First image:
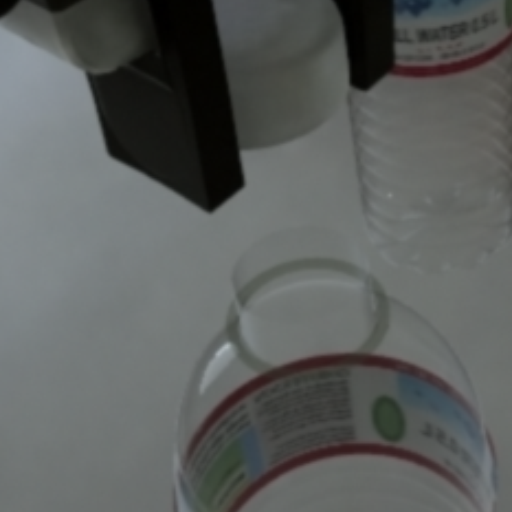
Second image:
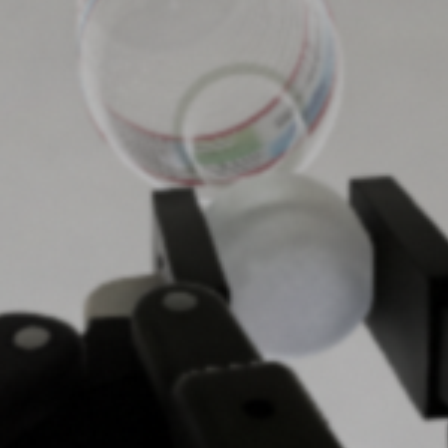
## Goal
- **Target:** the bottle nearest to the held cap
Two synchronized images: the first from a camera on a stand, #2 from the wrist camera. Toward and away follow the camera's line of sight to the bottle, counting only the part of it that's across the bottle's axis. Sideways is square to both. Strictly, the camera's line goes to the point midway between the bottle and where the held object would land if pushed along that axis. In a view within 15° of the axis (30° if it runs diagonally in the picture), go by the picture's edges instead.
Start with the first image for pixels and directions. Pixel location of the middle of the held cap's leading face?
(251, 88)
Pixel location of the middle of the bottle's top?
(299, 273)
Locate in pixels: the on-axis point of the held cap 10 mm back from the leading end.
(242, 28)
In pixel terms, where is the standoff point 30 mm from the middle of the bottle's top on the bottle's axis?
(271, 124)
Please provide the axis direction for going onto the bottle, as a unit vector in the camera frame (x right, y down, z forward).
[0.07, 0.68, 0.73]
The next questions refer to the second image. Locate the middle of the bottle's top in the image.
(250, 147)
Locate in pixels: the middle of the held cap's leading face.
(275, 252)
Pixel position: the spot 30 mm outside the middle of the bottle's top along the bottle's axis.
(284, 214)
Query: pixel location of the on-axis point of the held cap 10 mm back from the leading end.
(288, 279)
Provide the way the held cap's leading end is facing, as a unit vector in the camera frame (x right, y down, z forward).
[-0.01, -0.26, 0.97]
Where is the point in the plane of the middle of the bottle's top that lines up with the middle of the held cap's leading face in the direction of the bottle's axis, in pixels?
(239, 173)
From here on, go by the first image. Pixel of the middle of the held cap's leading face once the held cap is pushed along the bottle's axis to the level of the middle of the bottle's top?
(284, 252)
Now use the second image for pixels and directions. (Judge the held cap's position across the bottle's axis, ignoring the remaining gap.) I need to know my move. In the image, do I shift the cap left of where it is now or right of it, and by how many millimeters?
Right of it, 4 mm
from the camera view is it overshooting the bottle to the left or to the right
to the left
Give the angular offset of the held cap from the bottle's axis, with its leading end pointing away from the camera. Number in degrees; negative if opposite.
2
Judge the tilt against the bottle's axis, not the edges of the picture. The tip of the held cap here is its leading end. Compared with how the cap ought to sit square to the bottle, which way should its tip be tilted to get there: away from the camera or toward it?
Toward it
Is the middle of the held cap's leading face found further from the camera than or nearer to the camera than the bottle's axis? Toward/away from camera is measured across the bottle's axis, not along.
Further
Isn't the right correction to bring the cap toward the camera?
Yes
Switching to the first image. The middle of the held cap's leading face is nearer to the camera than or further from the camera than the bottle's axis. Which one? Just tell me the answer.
Further
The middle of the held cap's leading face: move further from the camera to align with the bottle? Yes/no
No
